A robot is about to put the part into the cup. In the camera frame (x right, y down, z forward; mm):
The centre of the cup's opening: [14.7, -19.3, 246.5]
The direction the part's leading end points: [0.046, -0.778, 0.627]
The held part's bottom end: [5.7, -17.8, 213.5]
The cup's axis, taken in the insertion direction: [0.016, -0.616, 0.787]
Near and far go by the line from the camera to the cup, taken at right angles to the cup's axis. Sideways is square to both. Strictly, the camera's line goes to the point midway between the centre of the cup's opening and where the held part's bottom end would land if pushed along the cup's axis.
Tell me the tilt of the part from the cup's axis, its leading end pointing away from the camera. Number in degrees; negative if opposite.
-13
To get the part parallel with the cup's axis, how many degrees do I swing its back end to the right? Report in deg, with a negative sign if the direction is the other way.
2
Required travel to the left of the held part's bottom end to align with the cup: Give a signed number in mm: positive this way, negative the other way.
-7
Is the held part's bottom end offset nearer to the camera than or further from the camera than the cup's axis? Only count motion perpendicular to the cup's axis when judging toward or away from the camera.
Nearer
